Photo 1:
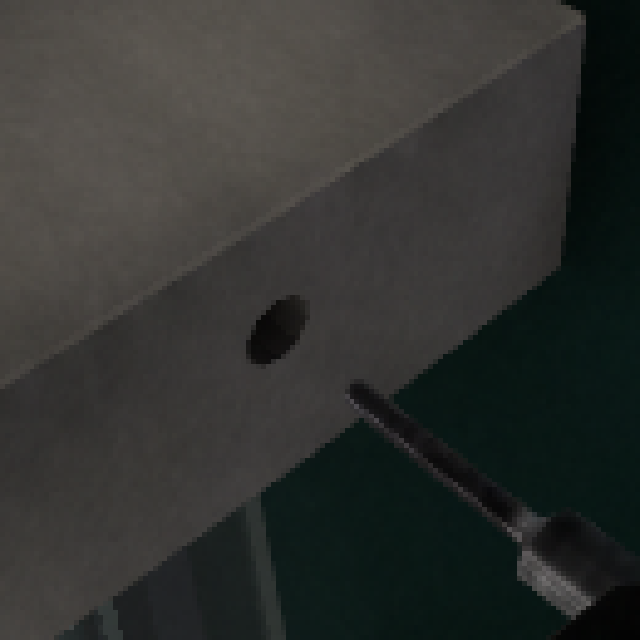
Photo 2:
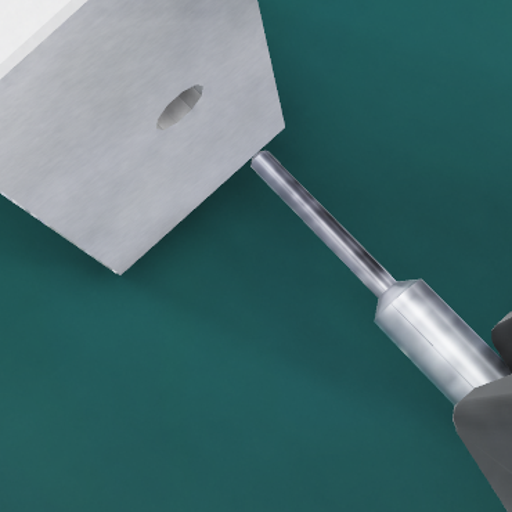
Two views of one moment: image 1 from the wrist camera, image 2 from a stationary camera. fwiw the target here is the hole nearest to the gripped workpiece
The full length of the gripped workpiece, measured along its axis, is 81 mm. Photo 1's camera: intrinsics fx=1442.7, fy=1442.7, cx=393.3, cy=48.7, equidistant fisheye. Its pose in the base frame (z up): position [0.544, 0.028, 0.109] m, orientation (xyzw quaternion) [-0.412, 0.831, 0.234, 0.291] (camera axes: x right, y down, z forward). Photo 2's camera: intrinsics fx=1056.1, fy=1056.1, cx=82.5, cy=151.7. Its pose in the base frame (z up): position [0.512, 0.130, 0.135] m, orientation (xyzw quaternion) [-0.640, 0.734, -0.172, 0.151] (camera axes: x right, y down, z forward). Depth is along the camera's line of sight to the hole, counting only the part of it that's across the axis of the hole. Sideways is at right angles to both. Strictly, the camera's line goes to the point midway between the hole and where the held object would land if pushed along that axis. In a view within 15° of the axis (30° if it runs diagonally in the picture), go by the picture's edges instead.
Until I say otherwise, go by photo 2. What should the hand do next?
Move the gripped workpiece 2 mm left and 1 mm away from the camera. Then slide it straight in.
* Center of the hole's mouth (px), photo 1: [278, 330]
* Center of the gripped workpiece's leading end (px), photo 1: [350, 389]
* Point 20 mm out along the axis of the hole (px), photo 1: [467, 479]
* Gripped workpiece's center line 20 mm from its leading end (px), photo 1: [557, 551]
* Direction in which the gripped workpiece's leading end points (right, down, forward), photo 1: [-0.69, -0.43, 0.58]
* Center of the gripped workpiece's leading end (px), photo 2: [256, 155]
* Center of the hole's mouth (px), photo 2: [179, 107]
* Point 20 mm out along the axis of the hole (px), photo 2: [316, 250]
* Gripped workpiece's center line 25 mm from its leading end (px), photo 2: [446, 349]
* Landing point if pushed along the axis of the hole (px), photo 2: [192, 90]
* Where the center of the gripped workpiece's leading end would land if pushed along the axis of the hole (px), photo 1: [264, 320]
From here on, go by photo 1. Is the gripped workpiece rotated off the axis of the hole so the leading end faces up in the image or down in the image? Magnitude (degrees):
Up, 1°
